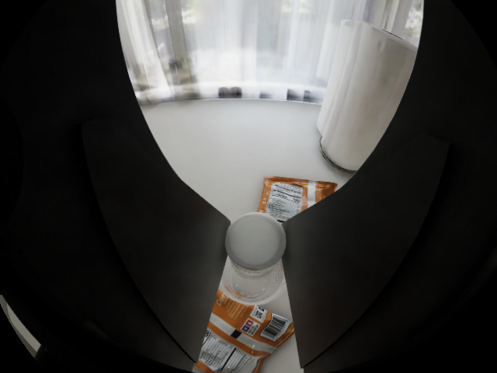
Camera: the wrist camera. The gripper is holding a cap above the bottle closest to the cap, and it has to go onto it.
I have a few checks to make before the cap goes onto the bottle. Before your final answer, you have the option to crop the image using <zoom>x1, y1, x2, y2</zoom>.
<zoom>190, 200, 290, 300</zoom>
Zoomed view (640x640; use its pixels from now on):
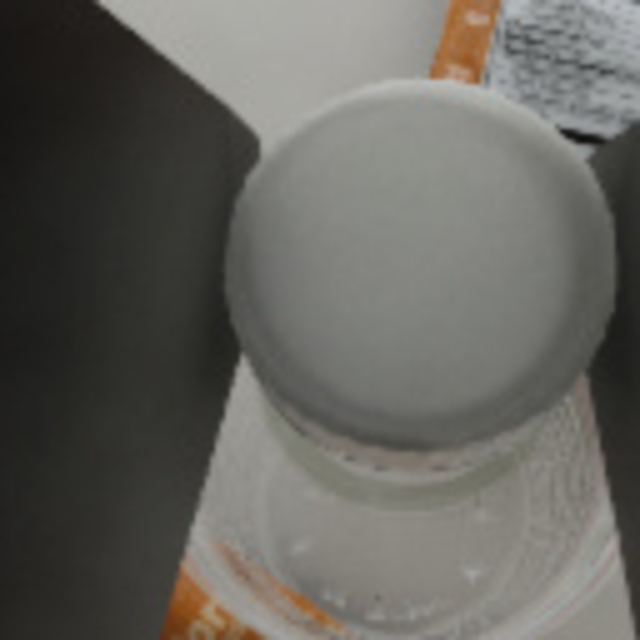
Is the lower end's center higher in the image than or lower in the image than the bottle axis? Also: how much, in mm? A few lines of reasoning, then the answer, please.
Lower end at x=417, y=302, bottle at x=408, y=361
Gap along the axis ≈ 20.9 mm
Pushed straight on, it lands at x=410, y=355
Its miss has a component of 5.7 px up in the image
Scale that way ≈ 9.89 px/mm
Offset = 5.7 / 9.89 = 0.6 mm
Final answer: higher, 0.6 mm
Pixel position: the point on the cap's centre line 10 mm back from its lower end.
x=421, y=271
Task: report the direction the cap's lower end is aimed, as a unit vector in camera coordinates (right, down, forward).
[0.01, 0.52, 0.85]
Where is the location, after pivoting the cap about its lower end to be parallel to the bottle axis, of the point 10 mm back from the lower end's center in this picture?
x=422, y=267
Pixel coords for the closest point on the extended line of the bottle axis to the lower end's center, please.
x=416, y=308
